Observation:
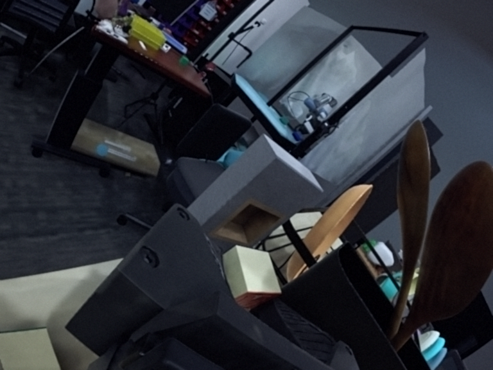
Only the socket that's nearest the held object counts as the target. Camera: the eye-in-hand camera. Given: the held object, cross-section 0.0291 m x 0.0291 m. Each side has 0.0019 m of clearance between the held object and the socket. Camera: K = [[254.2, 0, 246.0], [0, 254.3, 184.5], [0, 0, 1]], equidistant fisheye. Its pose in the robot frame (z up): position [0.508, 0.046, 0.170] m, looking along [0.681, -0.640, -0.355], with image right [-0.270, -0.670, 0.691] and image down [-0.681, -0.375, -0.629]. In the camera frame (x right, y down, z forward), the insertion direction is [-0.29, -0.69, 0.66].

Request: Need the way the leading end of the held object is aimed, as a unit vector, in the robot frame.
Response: [1.00, 0.03, 0.07]
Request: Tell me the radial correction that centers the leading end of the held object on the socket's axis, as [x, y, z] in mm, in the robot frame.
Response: [0.1, -3.7, 14.5]
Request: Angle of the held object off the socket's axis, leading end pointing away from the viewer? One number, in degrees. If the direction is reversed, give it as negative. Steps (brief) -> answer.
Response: If it were straight, the held object would be seen about 64° from end-on
It's seen about 66° from end-on
Its back end leans 66 - 64 = 2° away from the viewer, so its leading end points toward the viewer
Answer: -2
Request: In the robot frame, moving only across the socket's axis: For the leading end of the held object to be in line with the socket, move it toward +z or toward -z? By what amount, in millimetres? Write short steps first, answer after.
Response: Move to the right ≈ 14.0 mm, along [0.02, -0.57, 0.82]
Move away from the viewer ≈ -5.2 mm, along [0.03, -0.82, -0.57]
z: 14.0 × 0.82 + -5.2 × -0.57 = 14.4 mm
Answer: 14.4 mm +z
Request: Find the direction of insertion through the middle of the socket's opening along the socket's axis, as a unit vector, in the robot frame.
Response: [1.00, 0.03, 0.00]
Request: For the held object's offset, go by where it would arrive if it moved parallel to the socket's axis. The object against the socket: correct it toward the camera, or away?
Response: toward the camera
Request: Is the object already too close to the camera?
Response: No
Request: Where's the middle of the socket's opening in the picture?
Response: x=248, y=225
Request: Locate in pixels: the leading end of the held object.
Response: x=237, y=258
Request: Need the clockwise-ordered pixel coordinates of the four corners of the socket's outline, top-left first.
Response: x=214, y=233, x=249, y=203, x=281, y=217, x=247, y=243
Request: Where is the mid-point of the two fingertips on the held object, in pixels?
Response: x=251, y=269
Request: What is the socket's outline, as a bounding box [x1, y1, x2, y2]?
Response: [214, 203, 281, 243]
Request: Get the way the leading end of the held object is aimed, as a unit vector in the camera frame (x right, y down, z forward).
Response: [-0.24, -0.73, 0.64]
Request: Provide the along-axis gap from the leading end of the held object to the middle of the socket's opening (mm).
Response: 17.7
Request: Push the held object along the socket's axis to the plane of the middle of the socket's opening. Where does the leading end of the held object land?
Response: x=230, y=236
